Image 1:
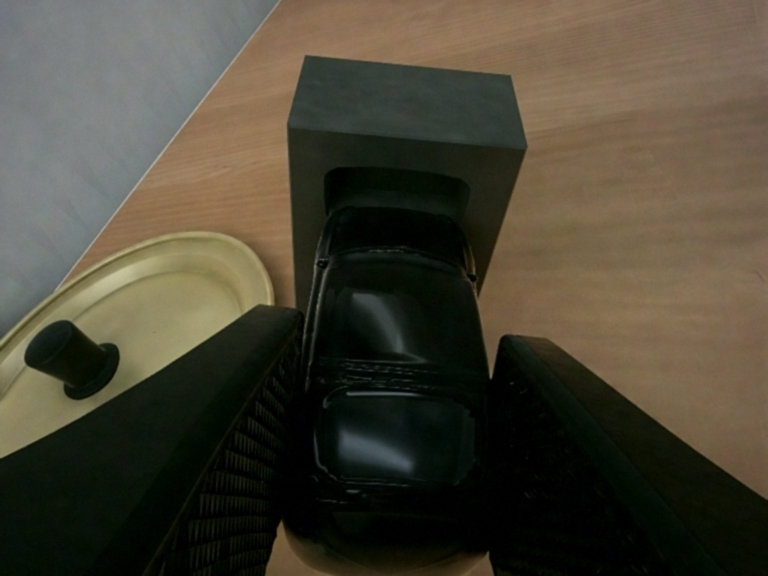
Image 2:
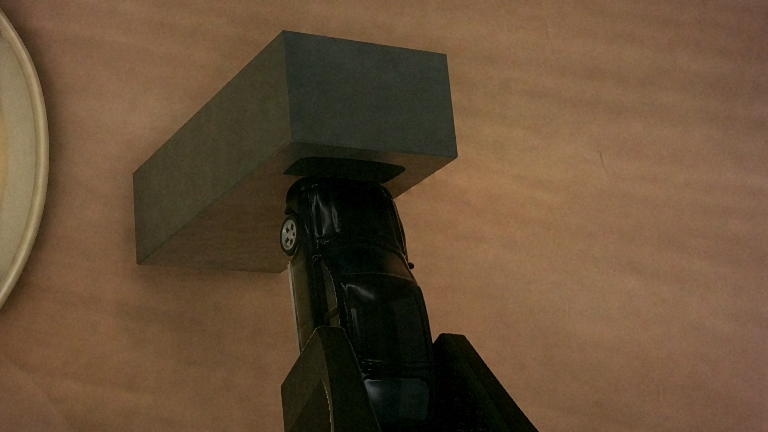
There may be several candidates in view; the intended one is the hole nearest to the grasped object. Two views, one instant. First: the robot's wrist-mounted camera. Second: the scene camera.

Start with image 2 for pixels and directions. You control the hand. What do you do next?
Tilt the grasped object's tail end 3° left and 5° farther from the camera, pivoting on its leading end. Shift the grasped object 2.4 mm right and 4.7 mm closer to the camera. Then slide it straight in.
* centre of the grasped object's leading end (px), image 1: [394, 219]
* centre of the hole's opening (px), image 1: [396, 197]
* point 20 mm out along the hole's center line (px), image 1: [394, 270]
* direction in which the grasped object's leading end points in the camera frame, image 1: [0.03, -0.68, 0.74]
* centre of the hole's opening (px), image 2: [346, 169]
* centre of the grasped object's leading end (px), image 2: [337, 180]
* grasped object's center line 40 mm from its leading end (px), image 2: [359, 339]
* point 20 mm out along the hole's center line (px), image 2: [353, 250]
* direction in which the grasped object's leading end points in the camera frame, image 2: [-0.13, -0.91, 0.38]
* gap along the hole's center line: 0.8 mm
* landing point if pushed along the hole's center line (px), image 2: [337, 177]
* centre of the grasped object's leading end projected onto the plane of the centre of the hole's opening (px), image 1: [394, 217]
